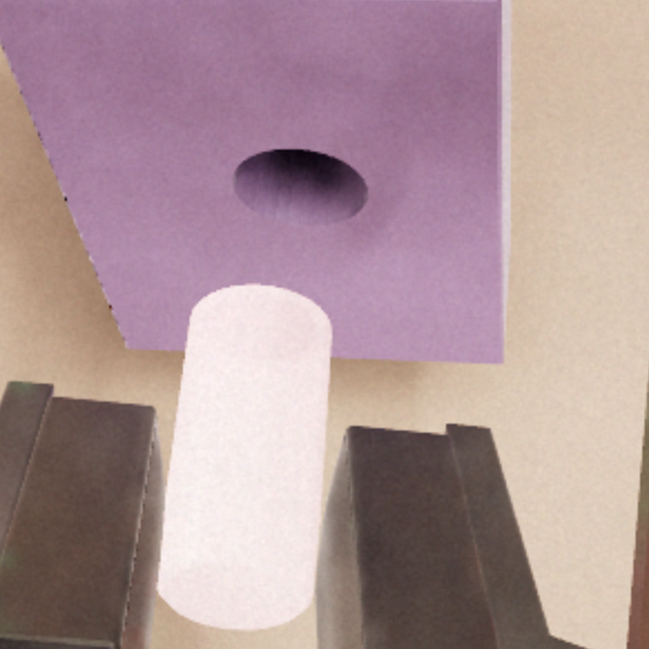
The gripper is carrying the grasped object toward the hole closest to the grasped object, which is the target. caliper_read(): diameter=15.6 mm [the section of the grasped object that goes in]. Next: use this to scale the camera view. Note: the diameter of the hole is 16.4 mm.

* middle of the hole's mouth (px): (300, 188)
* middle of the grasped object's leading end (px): (260, 327)
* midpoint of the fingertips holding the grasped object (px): (242, 495)
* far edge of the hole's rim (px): (295, 225)
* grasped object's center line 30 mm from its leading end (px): (236, 575)
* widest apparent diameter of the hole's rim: 137 px
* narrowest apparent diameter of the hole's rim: 75 px
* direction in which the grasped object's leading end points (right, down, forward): [0.05, -0.84, 0.55]
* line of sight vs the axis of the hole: 57°
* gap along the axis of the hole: 0.025 m
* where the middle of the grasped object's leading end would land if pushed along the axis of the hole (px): (285, 140)
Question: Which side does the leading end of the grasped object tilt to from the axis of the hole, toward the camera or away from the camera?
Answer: away
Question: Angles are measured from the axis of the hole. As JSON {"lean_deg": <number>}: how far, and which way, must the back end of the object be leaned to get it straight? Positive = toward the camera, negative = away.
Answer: {"lean_deg": -7}
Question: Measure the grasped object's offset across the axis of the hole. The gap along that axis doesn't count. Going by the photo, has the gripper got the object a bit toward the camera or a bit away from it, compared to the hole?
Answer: A bit toward the camera, 10 mm.
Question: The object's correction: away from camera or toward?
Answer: Away from the camera.
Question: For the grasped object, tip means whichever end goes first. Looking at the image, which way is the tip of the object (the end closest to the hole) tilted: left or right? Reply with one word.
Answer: left
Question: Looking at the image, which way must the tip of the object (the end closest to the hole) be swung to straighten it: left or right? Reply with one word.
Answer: right
